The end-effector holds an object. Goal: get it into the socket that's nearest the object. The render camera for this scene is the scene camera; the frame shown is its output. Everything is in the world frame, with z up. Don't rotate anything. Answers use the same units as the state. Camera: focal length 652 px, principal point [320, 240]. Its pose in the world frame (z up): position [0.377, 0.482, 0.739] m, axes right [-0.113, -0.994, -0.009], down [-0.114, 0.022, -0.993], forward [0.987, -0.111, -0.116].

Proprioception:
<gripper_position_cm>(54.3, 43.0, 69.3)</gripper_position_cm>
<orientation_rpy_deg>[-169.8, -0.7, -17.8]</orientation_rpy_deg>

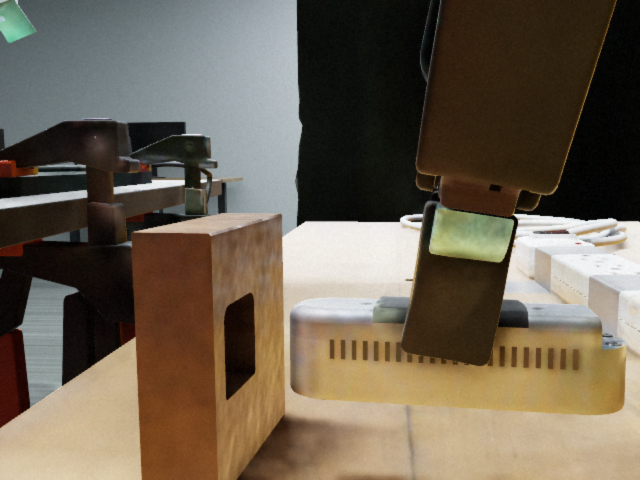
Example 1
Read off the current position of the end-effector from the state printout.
(54.3, 43.0, 69.3)
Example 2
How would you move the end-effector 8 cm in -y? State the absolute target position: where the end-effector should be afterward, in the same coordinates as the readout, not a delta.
(54.3, 35.0, 69.3)
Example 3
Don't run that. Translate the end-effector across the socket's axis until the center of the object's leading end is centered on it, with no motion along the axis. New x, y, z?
(54.5, 42.9, 69.2)
